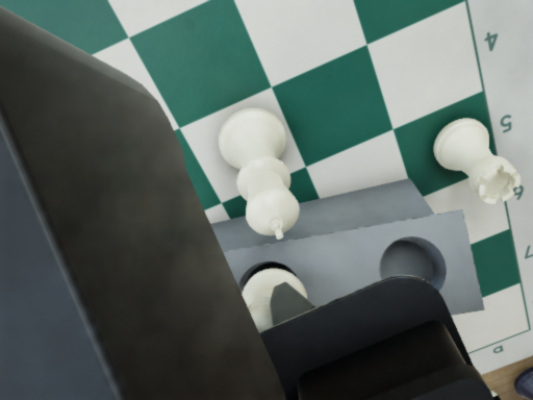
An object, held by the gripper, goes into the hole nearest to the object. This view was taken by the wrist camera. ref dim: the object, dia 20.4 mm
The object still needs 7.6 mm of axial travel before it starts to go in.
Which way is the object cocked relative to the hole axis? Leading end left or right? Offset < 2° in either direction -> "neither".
Right
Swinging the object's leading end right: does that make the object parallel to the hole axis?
No
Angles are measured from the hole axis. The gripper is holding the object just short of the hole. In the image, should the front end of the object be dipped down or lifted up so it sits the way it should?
down
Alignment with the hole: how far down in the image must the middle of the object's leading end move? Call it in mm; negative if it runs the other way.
-1.6
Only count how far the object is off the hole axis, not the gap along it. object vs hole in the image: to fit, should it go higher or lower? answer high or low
high
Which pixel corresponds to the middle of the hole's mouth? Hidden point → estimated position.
[269, 294]
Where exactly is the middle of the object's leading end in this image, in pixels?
[274, 299]
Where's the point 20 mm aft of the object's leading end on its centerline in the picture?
[267, 318]
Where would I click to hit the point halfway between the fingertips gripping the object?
[262, 312]
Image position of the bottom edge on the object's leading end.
[275, 331]
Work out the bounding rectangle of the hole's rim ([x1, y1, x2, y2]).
[237, 261, 301, 327]
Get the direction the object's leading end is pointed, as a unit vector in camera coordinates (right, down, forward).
[0.12, -0.09, 0.99]
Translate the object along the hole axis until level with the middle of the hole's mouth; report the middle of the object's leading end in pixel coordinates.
[276, 298]
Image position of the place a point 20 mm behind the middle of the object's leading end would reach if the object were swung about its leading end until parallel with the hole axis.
[271, 302]
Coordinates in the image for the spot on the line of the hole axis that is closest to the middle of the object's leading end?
[268, 294]
